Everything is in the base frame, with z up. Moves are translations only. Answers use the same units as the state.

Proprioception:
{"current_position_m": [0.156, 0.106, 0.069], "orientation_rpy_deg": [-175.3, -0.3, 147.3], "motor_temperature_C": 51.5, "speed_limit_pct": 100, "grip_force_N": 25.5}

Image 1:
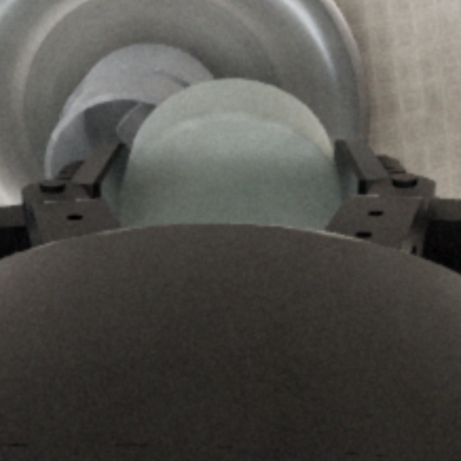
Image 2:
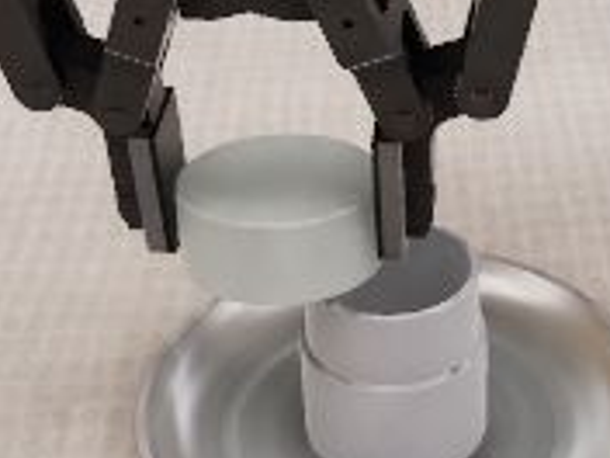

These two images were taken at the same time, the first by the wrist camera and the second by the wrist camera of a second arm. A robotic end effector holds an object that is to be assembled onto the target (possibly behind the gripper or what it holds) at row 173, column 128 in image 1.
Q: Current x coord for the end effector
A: 0.156 m

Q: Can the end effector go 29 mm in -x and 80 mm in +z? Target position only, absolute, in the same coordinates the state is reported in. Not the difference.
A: [0.127, 0.106, 0.149]
